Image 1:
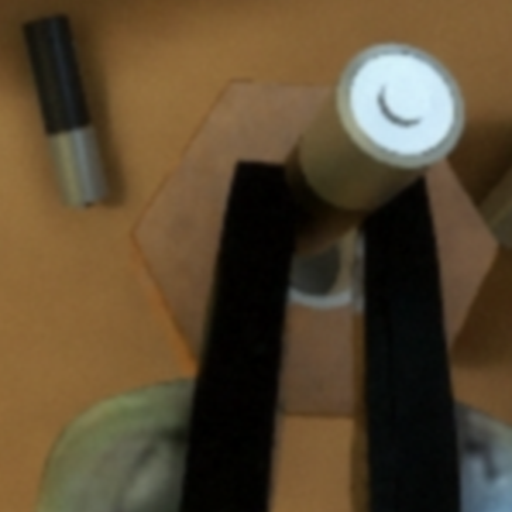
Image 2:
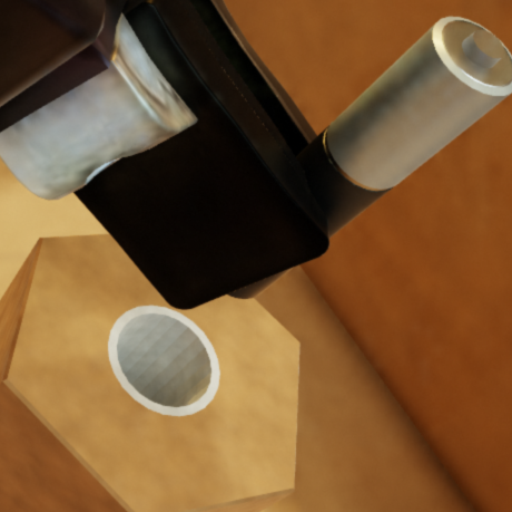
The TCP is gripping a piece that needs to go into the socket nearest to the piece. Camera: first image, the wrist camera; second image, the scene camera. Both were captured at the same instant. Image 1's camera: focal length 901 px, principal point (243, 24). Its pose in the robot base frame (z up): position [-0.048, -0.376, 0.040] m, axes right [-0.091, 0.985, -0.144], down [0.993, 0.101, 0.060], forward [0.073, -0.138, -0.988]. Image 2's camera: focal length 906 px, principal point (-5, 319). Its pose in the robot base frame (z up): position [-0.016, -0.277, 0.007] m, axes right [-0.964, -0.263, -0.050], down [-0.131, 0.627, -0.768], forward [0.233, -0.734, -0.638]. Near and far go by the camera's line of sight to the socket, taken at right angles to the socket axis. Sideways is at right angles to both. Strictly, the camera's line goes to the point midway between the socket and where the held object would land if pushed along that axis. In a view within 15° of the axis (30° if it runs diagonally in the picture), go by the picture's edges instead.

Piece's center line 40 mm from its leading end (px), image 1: (394, 115)
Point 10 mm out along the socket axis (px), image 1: (333, 229)
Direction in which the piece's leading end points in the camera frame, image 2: [-0.36, 0.46, 0.82]
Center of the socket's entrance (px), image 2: (164, 358)
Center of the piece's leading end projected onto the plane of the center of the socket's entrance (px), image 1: (278, 234)
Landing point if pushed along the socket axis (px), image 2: (172, 329)
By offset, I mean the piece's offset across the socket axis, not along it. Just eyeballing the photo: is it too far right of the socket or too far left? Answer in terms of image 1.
It's too far left.
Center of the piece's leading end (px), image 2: (233, 267)
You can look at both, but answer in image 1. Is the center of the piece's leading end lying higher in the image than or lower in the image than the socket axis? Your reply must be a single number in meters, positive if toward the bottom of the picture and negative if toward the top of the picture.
-0.0007
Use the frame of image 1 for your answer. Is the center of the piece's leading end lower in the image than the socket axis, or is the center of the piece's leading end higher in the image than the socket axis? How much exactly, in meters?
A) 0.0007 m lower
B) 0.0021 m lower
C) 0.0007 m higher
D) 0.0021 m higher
C
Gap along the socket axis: 0.0177 m
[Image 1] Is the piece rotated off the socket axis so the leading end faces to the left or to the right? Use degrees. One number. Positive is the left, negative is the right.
+1
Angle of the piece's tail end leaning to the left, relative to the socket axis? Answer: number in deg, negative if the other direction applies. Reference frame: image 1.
-1
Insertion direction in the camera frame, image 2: [-0.32, 0.49, 0.81]
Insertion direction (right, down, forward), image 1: [-0.11, 0.35, 0.93]
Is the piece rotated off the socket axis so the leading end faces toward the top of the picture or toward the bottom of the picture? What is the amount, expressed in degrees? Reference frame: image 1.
Down, 3 deg
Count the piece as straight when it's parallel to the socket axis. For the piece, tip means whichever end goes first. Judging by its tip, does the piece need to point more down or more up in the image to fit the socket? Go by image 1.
up
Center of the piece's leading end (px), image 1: (300, 214)
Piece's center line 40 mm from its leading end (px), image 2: (456, 70)
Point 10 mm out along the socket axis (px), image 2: (197, 326)
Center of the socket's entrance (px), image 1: (318, 239)
